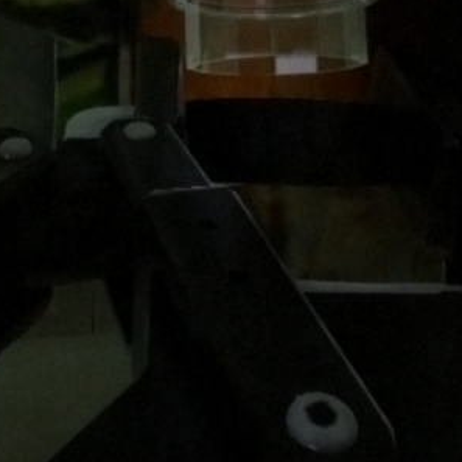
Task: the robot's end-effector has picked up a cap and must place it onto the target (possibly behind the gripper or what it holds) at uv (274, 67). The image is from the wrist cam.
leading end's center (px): (277, 103)
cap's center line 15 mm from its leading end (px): (279, 182)
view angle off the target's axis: 83.3°
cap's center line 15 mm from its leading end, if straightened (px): (280, 182)
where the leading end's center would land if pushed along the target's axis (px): (277, 70)
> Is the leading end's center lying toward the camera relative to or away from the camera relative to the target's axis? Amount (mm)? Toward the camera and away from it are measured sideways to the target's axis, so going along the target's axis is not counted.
Hard to tell from this view: somewhere between 1.0 mm toward and 10.0 mm away. I'd look again from closer, or from another side.
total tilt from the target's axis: 1.0°
